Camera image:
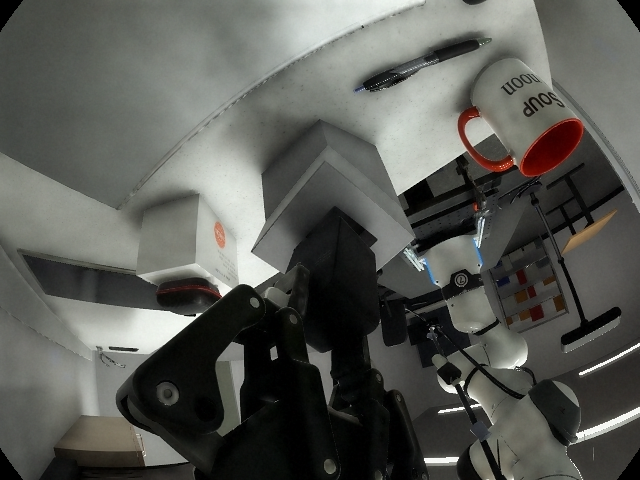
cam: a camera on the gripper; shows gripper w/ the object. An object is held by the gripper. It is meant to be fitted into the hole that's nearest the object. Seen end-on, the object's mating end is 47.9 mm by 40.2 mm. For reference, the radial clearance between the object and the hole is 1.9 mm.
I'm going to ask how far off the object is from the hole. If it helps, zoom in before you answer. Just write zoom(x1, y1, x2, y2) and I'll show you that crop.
zoom(200, 140, 420, 360)
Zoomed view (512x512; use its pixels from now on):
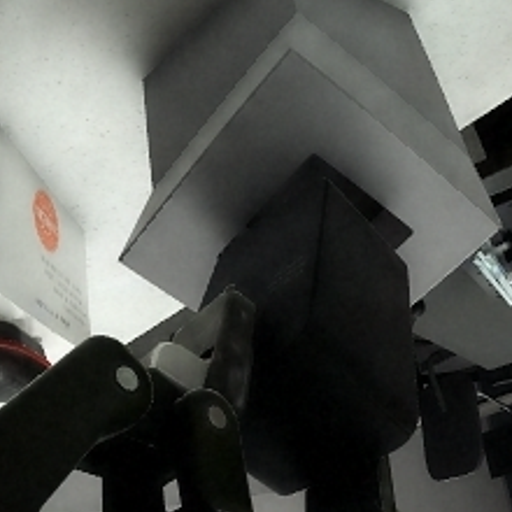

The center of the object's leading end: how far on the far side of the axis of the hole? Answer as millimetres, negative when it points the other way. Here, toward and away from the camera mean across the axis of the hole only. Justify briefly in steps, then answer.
Leading end at (312, 253), hole at (313, 245)
Gap along the axis ≈ 4.6 mm
Pushed straight in, it lands at (312, 245)
Its miss has a component of 0.4 px away from the camera
Scale that way ≈ 2.54 px/mm
Offset = 0.4 / 2.54 = 0.2 mm
=> 0.2

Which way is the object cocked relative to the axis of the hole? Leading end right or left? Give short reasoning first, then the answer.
Leading end at (312, 253)
50 mm back along its center line: (297, 359)
If it were straight, that would be at (308, 359)
The difference has a component of 10.9 px left
At about 3.86 px/mm, that's 10.9 / 3.86 = 2.8 mm
Its tail end leans asin(2.8 / 50) = 3° that way, so its leading end points right
=> Right

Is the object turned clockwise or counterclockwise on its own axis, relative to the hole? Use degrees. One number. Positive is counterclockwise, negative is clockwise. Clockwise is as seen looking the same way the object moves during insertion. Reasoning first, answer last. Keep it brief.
Across its leading end, its midline runs from (270, 211) to (351, 292)
Matched to the hole, that would run from (264, 217) to (357, 287)
So it's rolled about 9° clockwise
=> -9

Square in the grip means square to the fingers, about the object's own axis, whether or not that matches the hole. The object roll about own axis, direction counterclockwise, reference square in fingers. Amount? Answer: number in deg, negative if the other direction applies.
-1
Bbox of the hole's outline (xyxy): [215, 151, 415, 323]
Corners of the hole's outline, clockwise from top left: (313, 151), (415, 231), (313, 323), (215, 258)
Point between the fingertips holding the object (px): (285, 376)
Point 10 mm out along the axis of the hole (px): (313, 262)
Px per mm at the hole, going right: 3.0
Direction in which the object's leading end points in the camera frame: [0.12, -0.52, 0.84]
